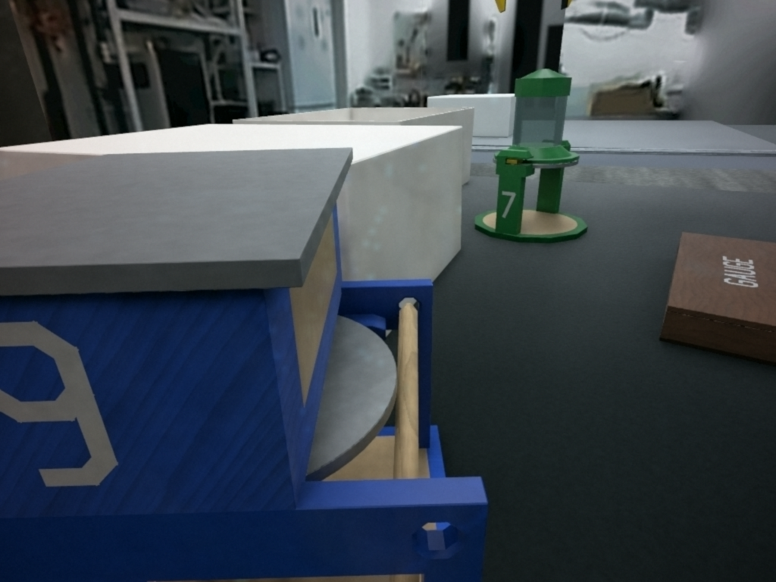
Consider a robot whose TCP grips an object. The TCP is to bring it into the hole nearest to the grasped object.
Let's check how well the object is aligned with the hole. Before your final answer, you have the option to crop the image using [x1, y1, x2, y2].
[350, 260, 450, 360]
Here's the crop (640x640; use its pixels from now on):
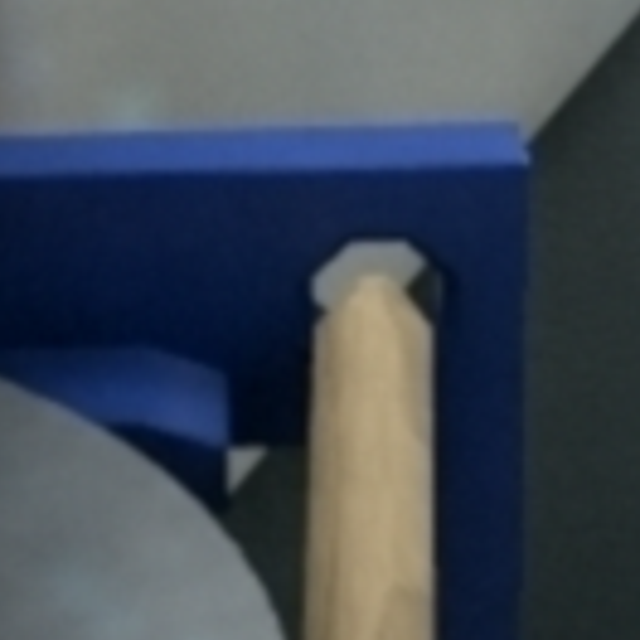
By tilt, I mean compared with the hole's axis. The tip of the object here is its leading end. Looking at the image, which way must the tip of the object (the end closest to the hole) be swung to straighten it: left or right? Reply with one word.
left
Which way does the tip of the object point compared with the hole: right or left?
Right
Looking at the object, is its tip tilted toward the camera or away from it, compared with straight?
toward
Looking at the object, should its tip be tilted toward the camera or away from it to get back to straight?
away
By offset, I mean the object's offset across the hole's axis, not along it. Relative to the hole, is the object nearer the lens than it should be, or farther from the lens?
Nearer
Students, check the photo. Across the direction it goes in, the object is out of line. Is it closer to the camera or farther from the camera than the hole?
Closer
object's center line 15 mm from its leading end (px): [371, 434]
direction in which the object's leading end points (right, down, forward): [0.04, -0.63, 0.78]
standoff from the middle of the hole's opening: 2.6 mm
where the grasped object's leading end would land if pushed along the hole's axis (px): [372, 274]
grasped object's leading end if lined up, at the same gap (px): [381, 324]
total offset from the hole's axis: 2.8 mm
